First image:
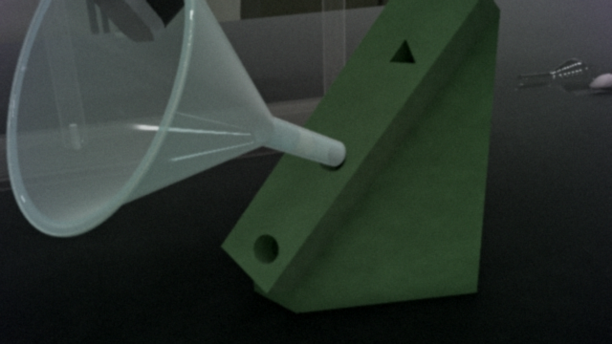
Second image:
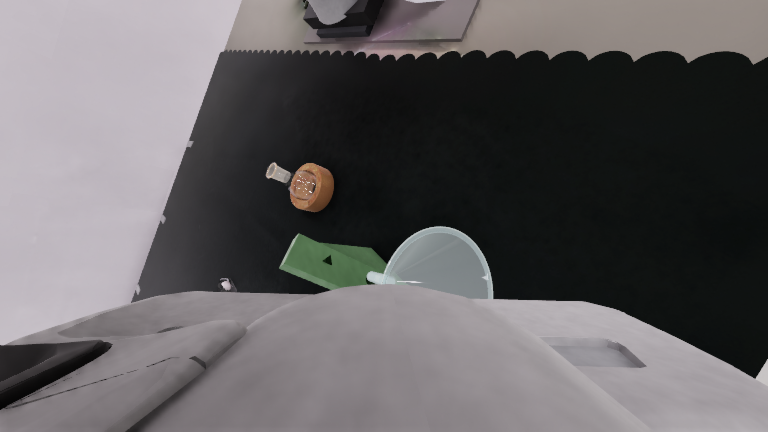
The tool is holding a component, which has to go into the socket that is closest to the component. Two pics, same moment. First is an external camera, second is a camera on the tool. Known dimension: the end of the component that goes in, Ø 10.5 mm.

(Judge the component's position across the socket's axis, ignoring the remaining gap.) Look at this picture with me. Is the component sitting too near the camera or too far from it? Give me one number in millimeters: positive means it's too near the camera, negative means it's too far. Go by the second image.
+1 mm
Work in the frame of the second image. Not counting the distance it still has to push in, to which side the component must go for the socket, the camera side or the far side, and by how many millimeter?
To the far side, 1 mm.
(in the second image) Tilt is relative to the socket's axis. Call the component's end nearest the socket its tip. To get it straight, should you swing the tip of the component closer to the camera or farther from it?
closer
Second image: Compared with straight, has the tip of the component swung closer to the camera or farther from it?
farther
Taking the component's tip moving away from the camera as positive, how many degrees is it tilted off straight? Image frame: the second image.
7°
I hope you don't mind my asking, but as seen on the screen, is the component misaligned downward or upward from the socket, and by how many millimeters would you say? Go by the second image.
Upward, 3 mm
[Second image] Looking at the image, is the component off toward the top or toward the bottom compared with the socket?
It's off toward the top of the image.
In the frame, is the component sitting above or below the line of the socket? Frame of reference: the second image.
Above
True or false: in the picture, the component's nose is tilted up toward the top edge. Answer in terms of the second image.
True
